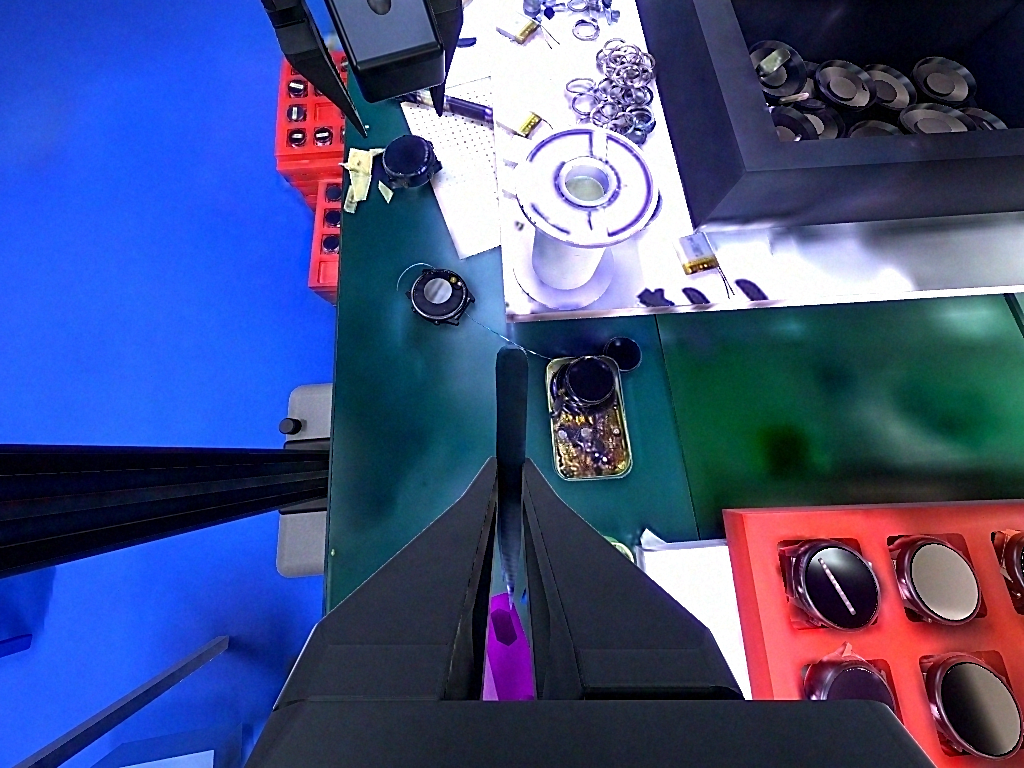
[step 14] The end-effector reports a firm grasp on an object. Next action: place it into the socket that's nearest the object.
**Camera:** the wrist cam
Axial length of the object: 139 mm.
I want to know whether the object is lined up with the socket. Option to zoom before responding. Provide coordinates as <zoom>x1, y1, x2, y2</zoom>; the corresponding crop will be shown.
<zoom>380, 470, 590, 680</zoom>
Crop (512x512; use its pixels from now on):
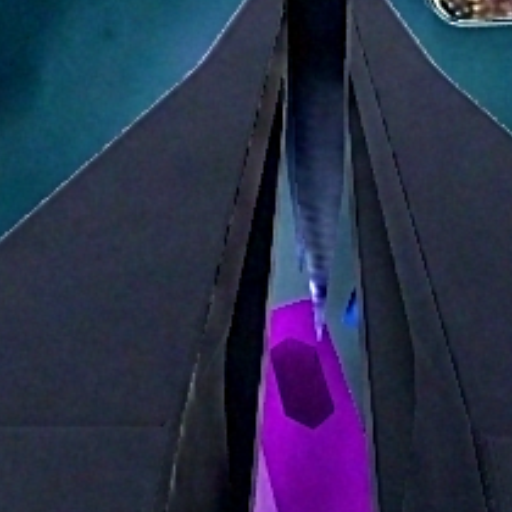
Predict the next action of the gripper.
Tilt the object's rear end 15° away from the camera, pivoting on its leading end. Move the object 8.6 mm toward the camera. Then slide it straight in.
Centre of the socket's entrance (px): (301, 380)
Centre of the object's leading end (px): (309, 302)
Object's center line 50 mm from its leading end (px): (312, 164)
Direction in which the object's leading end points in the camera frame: [-0.02, 0.85, 0.53]
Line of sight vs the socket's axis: 35°
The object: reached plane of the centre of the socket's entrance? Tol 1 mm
No
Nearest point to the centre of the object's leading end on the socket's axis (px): (302, 343)
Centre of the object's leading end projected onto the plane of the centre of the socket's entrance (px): (308, 338)
